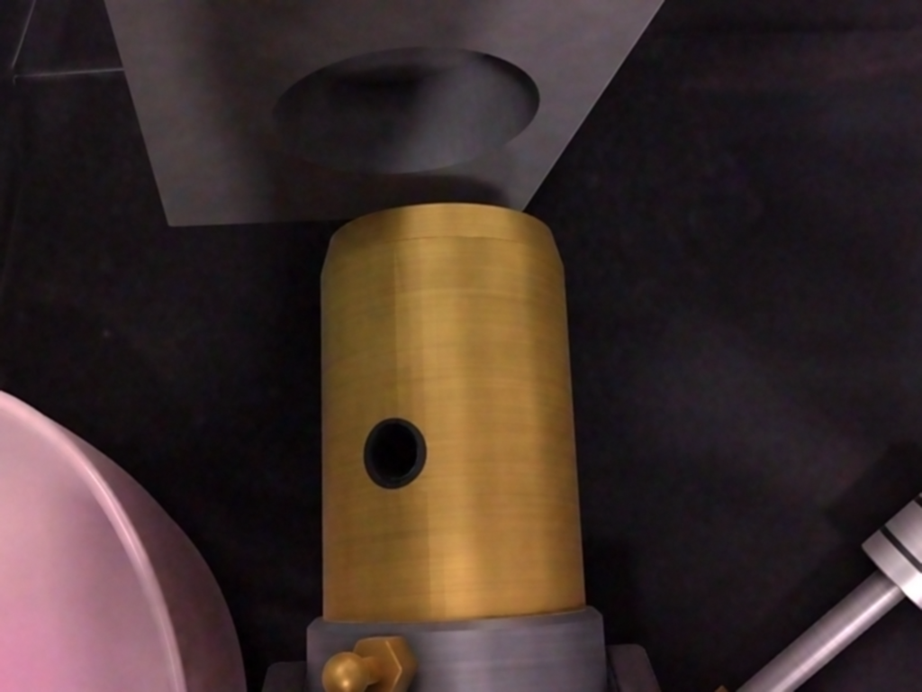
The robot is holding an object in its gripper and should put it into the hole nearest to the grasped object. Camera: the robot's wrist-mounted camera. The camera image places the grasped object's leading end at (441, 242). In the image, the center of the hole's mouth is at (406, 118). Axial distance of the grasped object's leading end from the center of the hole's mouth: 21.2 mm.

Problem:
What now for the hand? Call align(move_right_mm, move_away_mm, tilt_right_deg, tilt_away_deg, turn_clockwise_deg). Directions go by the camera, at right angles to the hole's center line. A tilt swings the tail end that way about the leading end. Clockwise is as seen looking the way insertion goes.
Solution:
align(-4.1, -15.3, 4, 0, 0)
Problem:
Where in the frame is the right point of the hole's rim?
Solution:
(539, 103)
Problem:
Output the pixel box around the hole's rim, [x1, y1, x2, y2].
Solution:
[270, 46, 539, 173]
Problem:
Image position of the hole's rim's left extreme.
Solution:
(273, 133)
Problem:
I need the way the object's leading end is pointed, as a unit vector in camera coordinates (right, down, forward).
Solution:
[-0.04, -0.98, 0.22]
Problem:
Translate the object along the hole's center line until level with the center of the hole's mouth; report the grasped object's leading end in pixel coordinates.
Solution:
(430, 148)
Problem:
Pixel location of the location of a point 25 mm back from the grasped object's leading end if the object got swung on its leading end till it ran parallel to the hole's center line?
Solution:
(455, 359)
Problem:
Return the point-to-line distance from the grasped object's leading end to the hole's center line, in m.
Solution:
0.016
